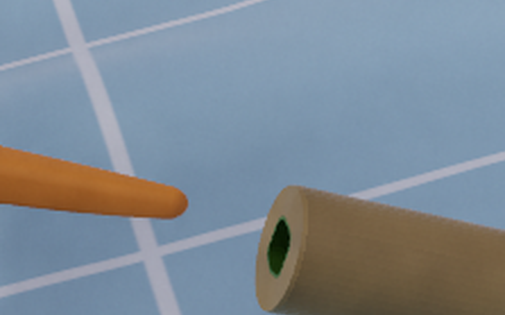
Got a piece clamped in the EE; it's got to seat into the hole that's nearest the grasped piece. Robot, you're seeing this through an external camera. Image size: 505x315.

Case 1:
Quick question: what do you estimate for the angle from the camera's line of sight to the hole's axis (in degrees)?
72 degrees
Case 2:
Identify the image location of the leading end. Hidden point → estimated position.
x=188, y=206
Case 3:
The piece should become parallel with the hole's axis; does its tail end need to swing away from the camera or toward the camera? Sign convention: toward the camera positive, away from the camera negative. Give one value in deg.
12
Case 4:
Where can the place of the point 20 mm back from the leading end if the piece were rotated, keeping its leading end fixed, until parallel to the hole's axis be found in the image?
x=28, y=172
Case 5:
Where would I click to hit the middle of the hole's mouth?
x=278, y=247
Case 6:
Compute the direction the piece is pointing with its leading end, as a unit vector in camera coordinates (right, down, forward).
[0.95, 0.18, 0.25]
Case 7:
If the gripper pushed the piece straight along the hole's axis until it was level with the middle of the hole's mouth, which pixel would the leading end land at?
x=283, y=226
